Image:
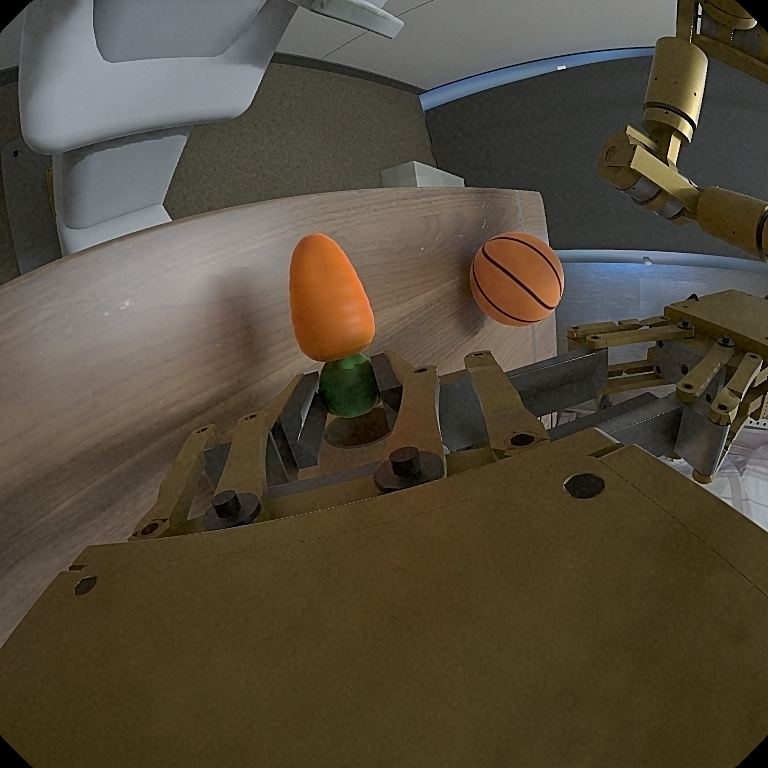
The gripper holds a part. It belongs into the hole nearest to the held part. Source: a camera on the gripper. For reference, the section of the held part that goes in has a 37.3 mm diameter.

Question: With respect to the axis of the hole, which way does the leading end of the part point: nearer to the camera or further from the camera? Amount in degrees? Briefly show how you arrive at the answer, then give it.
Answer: If it were straight, the part would be seen about 63° from end-on
It's seen about 76° from end-on
Its rear end leans 76 - 63 = 13° further from the camera, so its leading end points nearer to the camera
Answer: 13° nearer
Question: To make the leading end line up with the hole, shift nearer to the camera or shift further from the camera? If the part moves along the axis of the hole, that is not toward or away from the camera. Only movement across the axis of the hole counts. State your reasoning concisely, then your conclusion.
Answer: Leading end at (358, 414), hole at (361, 425)
Gap along the axis ≈ 11.1 mm
Pushed straight in, it lands at (363, 431)
Its miss has a component of 6.9 px nearer to the camera
Scale that way ≈ 0.92 px/mm
Offset = 6.9 / 0.92 = 7.5 mm
Answer: further
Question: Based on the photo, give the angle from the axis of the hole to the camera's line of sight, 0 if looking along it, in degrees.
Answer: 61
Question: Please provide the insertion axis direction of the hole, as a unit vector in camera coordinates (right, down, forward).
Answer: [0.21, 0.89, 0.40]
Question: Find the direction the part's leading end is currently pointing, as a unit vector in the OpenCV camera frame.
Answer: [0.24, 0.95, 0.18]
